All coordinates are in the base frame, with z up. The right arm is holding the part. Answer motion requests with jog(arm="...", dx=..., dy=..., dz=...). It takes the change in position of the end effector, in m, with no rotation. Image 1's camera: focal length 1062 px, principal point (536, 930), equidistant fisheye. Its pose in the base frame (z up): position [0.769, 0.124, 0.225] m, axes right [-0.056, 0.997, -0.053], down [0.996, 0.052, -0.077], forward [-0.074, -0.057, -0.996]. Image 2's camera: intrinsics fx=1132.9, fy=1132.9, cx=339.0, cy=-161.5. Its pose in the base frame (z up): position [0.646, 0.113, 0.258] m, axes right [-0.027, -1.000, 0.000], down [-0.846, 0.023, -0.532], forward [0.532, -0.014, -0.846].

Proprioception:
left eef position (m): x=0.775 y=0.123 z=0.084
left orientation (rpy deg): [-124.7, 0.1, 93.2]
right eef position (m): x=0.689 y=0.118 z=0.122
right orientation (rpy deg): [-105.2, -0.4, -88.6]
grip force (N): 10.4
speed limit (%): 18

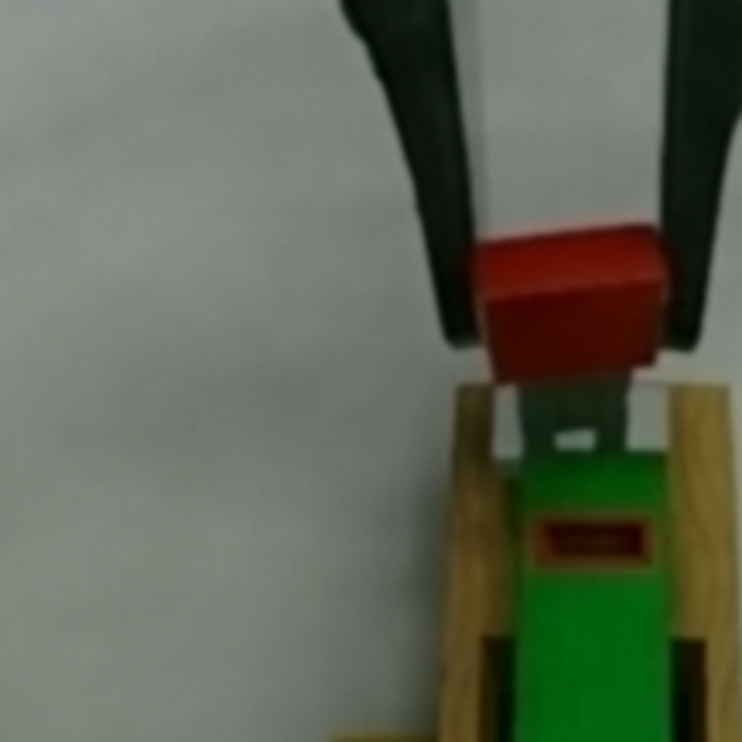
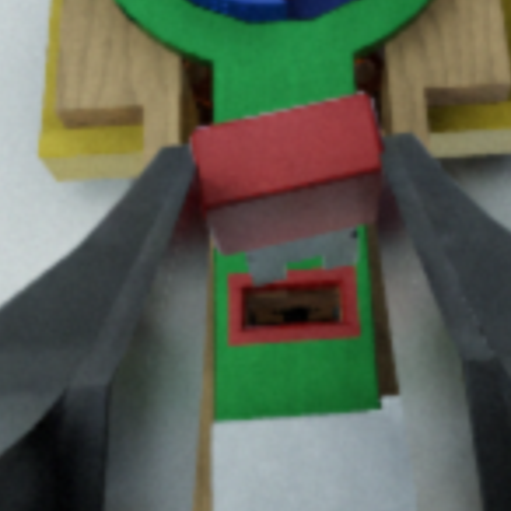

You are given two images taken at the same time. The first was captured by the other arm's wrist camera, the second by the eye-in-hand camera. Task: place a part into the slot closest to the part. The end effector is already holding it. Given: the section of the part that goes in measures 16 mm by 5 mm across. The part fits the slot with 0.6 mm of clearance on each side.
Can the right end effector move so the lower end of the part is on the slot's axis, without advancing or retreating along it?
jog(arm="right", dx=0.000, dy=0.003, dz=0.000)
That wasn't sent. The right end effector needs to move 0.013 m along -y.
jog(arm="right", dx=0.000, dy=-0.013, dz=0.000)
